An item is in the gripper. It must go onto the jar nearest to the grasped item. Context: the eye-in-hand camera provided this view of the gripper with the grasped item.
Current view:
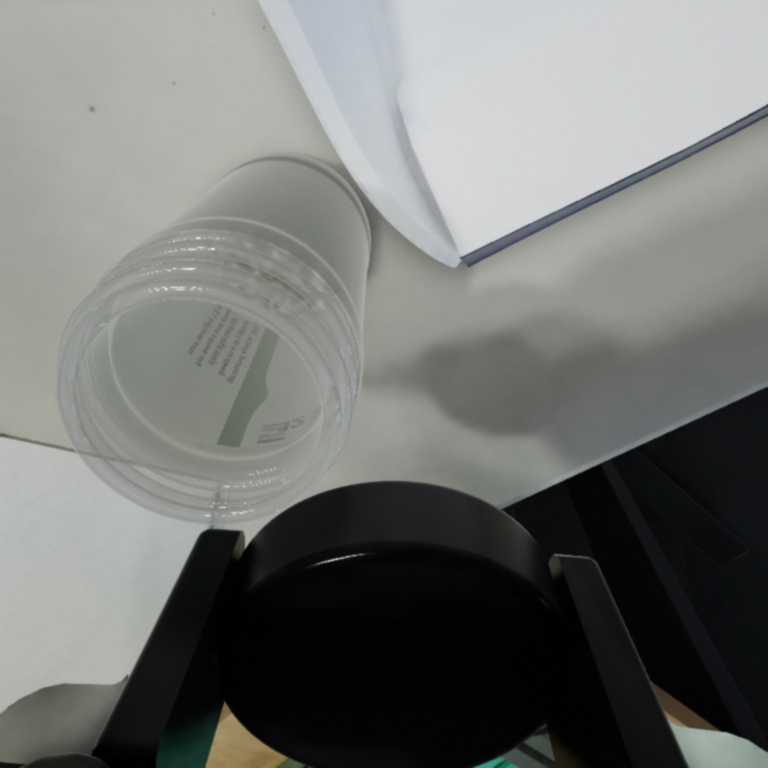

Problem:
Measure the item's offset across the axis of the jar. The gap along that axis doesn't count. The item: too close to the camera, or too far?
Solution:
Too far

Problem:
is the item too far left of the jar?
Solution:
no

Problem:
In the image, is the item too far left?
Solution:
No
